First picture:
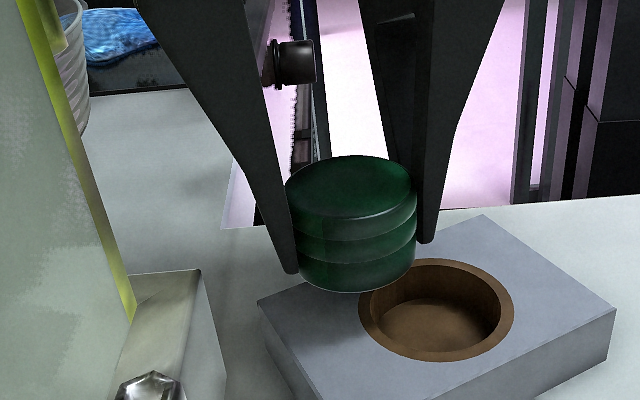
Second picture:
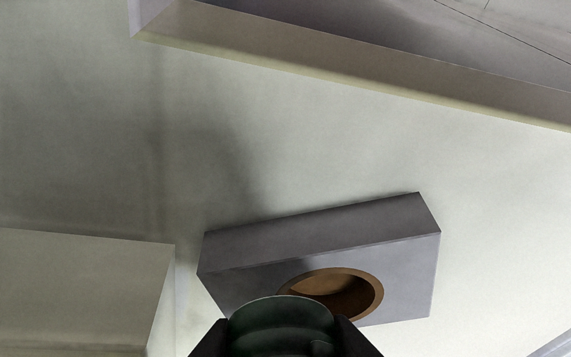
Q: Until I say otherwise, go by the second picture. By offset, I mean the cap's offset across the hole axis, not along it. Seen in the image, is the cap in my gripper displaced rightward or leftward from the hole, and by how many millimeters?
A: Leftward, 18 mm
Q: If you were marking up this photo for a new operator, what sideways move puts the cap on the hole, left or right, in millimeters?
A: Right, 18 mm
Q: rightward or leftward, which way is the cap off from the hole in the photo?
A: leftward
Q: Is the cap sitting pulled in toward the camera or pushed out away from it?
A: Pulled in toward the camera, 14 mm.
